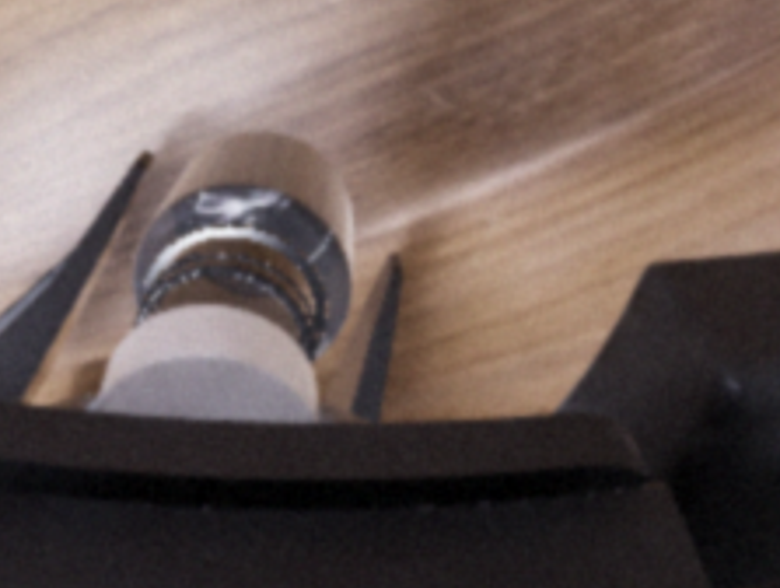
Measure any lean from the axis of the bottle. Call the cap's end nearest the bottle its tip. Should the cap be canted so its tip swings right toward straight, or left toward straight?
Right
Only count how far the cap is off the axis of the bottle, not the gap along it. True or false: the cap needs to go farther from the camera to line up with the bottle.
False
